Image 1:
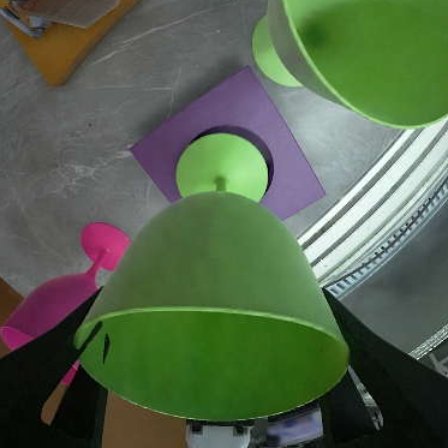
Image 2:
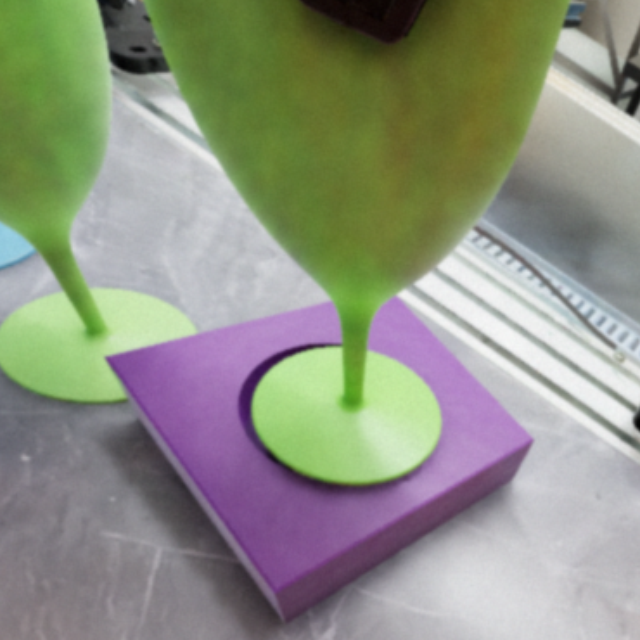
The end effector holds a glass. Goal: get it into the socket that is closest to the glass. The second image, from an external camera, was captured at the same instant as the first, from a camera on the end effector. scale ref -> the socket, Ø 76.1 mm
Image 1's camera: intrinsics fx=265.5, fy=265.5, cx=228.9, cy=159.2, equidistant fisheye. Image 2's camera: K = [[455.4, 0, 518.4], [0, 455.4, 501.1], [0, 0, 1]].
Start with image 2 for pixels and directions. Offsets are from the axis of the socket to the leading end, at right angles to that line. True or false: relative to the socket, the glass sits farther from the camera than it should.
False

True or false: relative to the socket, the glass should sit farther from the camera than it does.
True

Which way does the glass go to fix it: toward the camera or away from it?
Away from the camera, 4.6 mm.

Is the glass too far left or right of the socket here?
right

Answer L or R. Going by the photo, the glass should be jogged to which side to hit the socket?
L
